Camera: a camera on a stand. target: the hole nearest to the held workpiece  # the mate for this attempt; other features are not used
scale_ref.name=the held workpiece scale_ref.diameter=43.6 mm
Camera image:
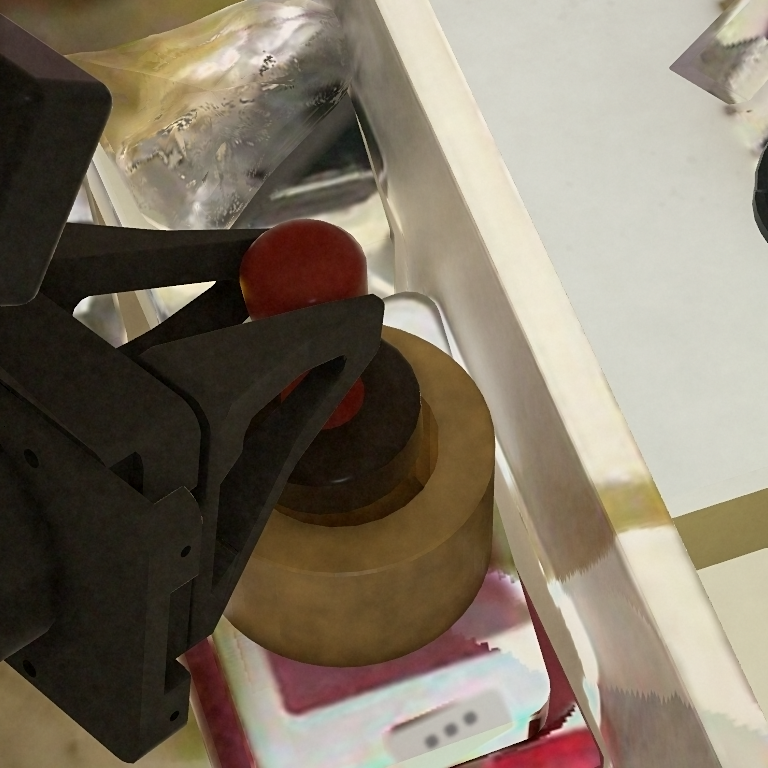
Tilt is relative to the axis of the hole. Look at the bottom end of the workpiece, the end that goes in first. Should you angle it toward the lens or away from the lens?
toward

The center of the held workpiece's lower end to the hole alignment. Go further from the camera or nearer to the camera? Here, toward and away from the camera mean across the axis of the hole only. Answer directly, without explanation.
further

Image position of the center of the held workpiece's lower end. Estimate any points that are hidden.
(328, 434)

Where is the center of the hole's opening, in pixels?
(339, 442)

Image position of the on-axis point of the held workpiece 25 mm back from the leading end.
(319, 374)

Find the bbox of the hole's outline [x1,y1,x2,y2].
[238, 361, 440, 527]

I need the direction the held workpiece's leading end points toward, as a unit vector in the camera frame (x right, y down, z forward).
[0.07, 0.55, 0.83]

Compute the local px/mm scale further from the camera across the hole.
3.5

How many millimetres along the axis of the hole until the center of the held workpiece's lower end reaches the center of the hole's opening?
5 mm

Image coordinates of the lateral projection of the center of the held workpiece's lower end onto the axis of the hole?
(338, 429)

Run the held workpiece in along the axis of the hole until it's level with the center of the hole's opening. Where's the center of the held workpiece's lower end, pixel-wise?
(329, 447)

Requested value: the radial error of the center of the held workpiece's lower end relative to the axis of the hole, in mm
3
